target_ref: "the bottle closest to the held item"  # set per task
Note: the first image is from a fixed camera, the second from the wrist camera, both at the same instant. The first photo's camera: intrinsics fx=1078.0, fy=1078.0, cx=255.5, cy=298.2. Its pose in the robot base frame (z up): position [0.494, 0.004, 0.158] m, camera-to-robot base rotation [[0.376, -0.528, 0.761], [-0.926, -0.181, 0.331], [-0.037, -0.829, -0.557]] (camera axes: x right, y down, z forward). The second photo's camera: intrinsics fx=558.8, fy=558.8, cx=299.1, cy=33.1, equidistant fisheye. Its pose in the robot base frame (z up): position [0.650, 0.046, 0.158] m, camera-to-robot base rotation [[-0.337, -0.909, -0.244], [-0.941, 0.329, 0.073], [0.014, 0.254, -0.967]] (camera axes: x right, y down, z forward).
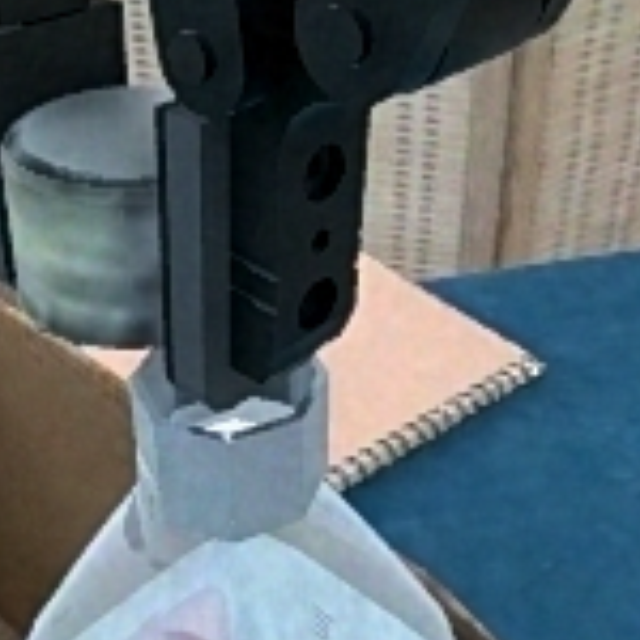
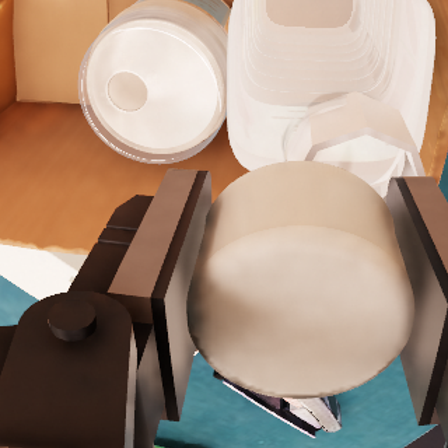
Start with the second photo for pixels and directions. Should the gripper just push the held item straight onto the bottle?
Not yet. Swing the held item's tail end 3° away from the viewer, pivoting on its leading end. Move the held item 11.6 mm to the right and 1.9 mm toward the viewer. Then slide it straight on.
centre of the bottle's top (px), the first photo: (227, 374)
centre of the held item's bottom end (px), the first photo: (142, 281)
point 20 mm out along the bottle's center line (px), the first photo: (219, 244)
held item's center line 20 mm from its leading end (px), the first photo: (133, 138)
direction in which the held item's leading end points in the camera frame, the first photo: [0.00, 0.85, 0.52]
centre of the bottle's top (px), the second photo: (360, 193)
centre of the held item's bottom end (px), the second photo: (299, 246)
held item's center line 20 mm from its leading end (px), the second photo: (300, 325)
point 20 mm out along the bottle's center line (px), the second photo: (374, 259)
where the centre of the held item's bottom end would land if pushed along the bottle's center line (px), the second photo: (298, 209)
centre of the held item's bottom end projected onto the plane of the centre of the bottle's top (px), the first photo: (151, 353)
